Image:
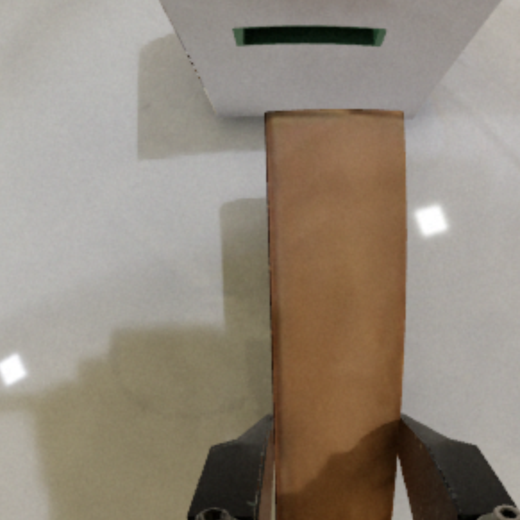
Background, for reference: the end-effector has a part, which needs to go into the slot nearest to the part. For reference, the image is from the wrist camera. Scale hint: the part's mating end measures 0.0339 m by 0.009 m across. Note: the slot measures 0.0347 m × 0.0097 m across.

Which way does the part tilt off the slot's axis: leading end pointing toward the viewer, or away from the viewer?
Toward

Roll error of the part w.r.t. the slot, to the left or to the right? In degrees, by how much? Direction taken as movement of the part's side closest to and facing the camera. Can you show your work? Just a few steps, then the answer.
Across its leading end, its midline runs from (265, 111) to (399, 115)
Matched to the slot, that would run from (265, 112) to (400, 114)
So it's rolled about 2° to the right
So: Right, 2 degrees

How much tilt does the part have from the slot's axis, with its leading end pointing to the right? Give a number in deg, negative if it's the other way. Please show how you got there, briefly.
Leading end at (333, 111)
50 mm back along its center line: (337, 300)
If it were straight, that would be at (337, 301)
The difference has a component of 1.2 px to the right
At about 3.99 px/mm, that's 1.2 / 3.99 = 0.3 mm
Its back end leans asin(0.3 / 50) = 0° that way
So: 0

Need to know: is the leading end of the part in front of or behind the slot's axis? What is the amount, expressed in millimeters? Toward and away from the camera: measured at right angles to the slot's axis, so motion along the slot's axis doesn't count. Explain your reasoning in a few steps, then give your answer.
Leading end at (333, 111), slot at (309, 35)
Gap along the axis ≈ 24.0 mm
Pushed straight in, it lands at (329, 34)
Its miss has a component of 0.3 px toward the viewer
Scale that way ≈ 1.72 px/mm
Offset = 0.3 / 1.72 = 0.2 mm
So: In front, 0.2 mm

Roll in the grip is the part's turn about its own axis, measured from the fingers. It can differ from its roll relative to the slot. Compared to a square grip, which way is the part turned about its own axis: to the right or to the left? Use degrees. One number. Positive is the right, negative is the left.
+2
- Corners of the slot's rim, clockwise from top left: (239, 28), (379, 29), (374, 45), (243, 45)
